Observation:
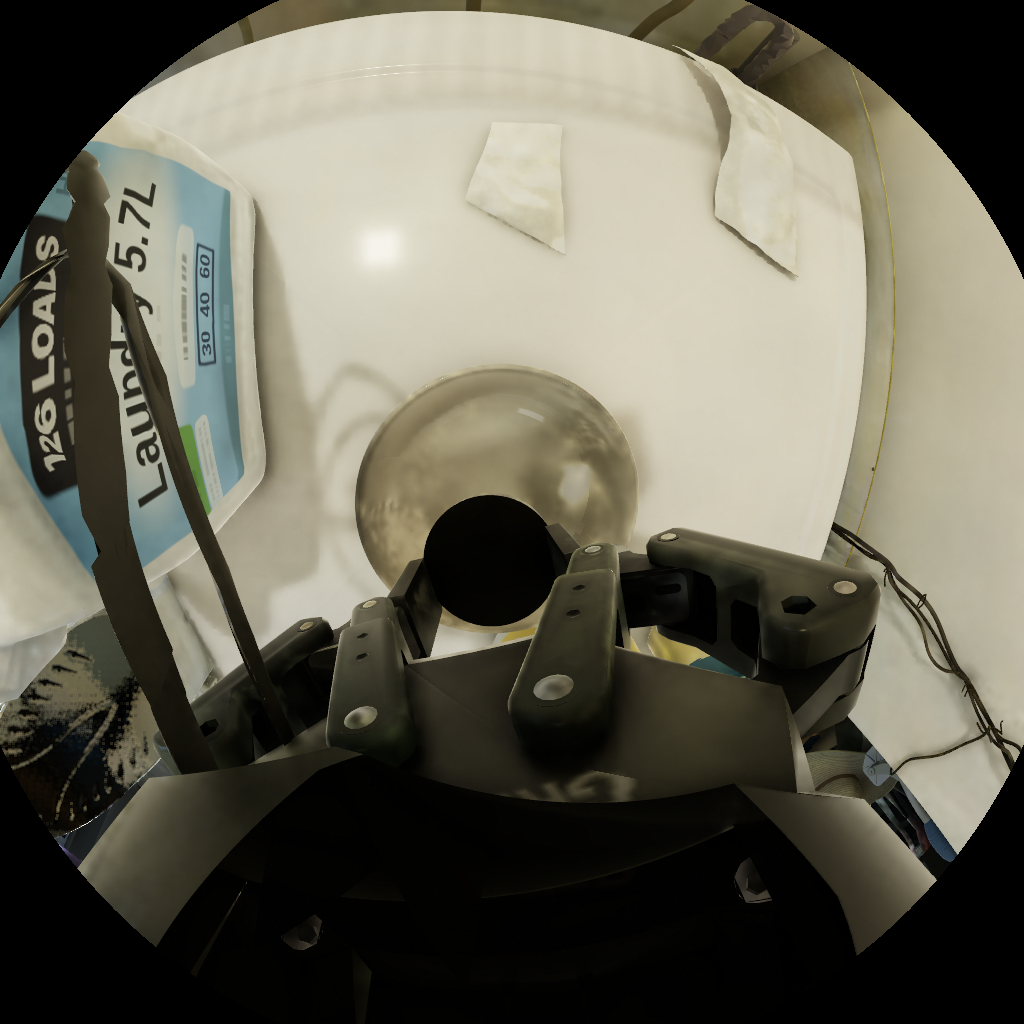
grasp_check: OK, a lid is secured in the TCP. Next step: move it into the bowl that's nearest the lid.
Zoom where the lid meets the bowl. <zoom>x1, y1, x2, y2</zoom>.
<zoom>280, 330, 780, 830</zoom>
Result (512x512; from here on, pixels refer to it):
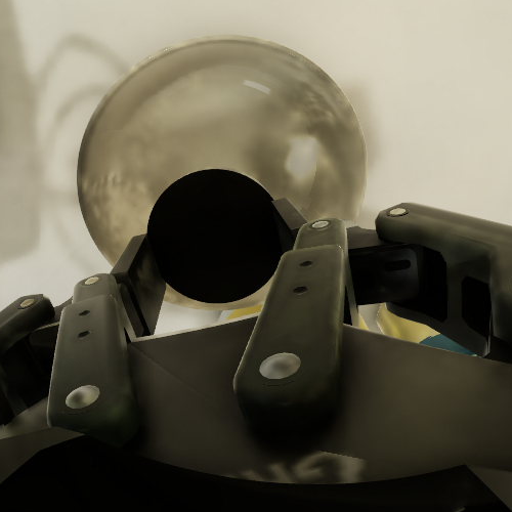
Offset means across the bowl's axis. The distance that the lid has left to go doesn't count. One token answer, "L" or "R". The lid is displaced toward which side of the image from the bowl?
L
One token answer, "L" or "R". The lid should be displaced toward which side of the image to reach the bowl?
R
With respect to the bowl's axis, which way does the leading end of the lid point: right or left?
right
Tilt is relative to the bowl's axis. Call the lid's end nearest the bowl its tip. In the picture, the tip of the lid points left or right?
right
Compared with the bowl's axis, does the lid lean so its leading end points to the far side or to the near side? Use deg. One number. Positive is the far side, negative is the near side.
17
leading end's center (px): [217, 230]
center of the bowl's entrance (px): [228, 191]
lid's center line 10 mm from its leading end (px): [216, 236]
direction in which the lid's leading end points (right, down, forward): [-0.01, -0.11, 0.99]
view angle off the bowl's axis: 23°
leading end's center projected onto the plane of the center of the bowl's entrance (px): [210, 195]
